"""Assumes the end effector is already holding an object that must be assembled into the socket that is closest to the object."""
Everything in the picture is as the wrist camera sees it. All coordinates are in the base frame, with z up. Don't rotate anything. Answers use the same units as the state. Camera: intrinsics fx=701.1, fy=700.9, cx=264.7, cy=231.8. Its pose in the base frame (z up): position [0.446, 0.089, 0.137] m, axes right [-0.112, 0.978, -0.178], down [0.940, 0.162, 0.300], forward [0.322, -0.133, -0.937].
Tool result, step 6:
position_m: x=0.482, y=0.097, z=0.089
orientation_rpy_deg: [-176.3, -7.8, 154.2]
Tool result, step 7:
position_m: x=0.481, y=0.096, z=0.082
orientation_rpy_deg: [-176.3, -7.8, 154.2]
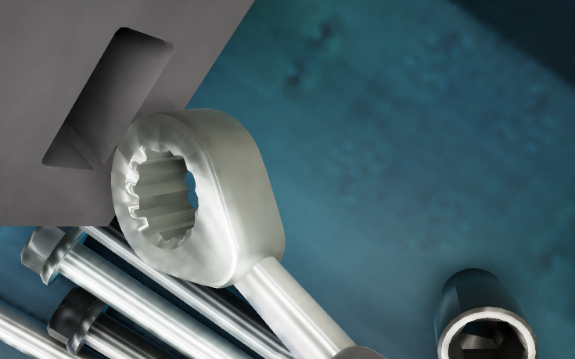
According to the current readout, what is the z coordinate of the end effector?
0.082 m

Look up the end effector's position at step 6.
x=0.482, y=0.097, z=0.089
